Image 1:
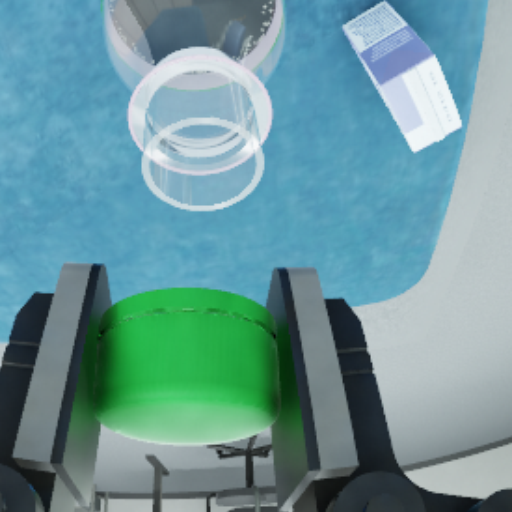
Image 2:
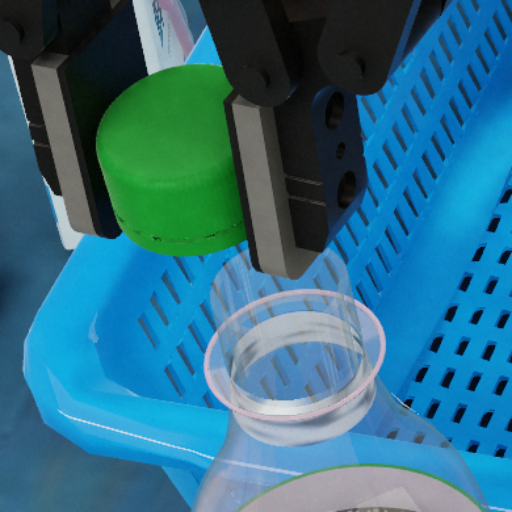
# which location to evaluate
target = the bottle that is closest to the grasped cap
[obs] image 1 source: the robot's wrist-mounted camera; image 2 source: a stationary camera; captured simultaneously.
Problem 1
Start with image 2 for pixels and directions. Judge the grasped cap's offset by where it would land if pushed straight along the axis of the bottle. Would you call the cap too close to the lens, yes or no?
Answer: Yes

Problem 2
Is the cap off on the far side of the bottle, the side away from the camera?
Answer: No

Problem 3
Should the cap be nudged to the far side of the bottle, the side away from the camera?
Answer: Yes

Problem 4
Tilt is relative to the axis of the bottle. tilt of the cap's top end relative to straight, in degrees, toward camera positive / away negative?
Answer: +2°

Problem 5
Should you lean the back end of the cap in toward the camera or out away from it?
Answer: away

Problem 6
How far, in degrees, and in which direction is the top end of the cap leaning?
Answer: 3° to the left

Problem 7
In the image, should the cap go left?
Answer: No

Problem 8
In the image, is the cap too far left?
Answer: Yes

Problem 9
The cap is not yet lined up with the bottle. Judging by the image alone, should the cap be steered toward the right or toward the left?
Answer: Toward the right
